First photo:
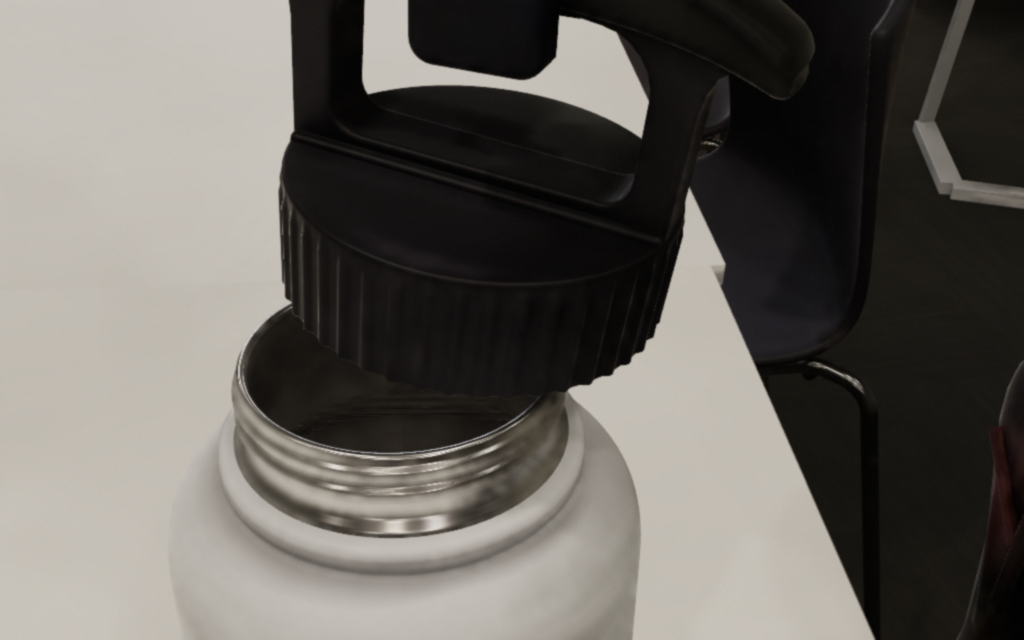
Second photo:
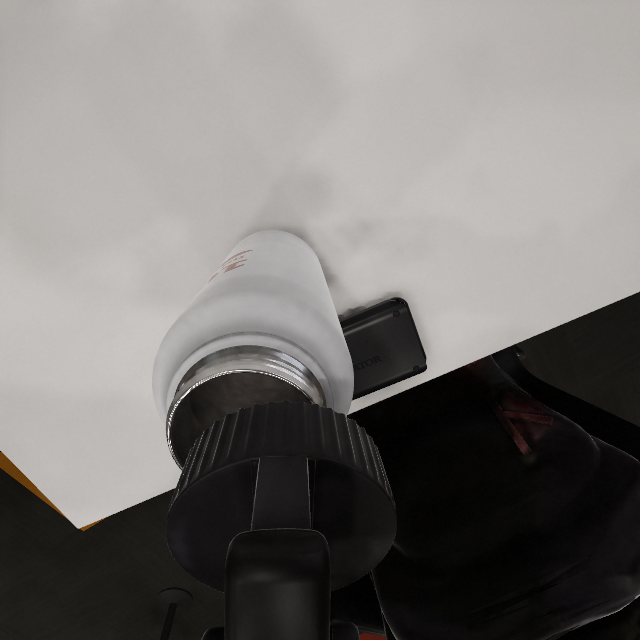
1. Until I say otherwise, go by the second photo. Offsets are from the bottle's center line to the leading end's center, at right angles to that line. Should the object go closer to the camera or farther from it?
Closer
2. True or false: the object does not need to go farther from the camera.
True
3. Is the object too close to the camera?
No.
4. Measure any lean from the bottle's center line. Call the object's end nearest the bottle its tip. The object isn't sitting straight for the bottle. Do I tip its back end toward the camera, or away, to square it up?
Toward
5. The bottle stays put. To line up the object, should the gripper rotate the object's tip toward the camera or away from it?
Rotate the tip 6° away from the camera.
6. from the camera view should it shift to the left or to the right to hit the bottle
to the left
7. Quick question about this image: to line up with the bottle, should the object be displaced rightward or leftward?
It should be displaced leftward.
